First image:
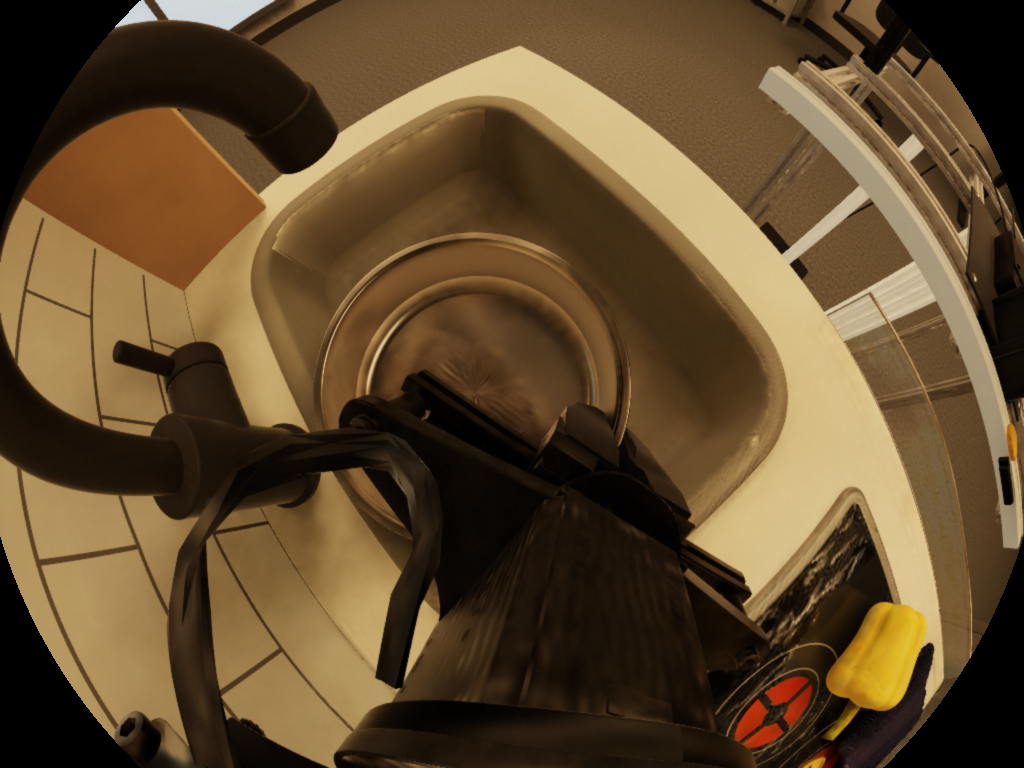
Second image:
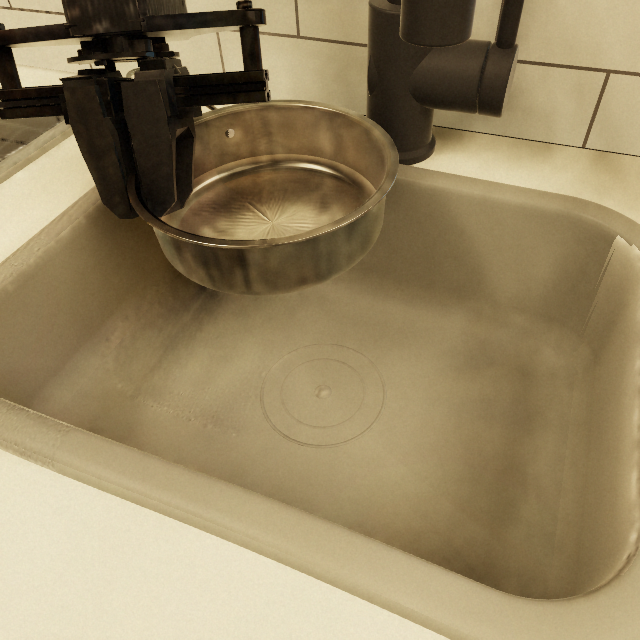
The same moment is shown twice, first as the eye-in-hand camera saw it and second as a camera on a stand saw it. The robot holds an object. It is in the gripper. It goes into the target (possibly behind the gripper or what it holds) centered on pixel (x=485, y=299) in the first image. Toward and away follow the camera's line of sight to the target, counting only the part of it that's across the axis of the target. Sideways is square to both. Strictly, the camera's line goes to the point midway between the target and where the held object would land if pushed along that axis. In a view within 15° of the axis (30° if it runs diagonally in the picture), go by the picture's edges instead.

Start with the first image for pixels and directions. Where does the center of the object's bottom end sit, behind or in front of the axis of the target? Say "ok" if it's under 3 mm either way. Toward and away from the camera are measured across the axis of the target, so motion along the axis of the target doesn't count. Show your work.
The first image: leading end at (474, 393), target at (485, 299)
The second image: leading end at (272, 224), target at (311, 283)
Let g be the gap along the axis, d the offset away from the first image's camera, and s the offset to the right in the first image
s ≈ -18.8 mm
In the first image it looks -31.5 mm out along the axis: 0.41 g + 0.9 d + 0.14 s = -31.5
In the second image it looks 24.7 mm out along the axis: 0.74 g - 0.42 d - 0.53 s = 24.7
Solving: g = 1.4 mm, d = -32.7 mm
Answer: In front
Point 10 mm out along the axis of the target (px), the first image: (482, 288)
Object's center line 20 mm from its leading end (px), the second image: (266, 181)
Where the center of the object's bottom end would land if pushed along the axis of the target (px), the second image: (273, 227)
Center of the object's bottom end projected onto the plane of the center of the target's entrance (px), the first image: (475, 394)
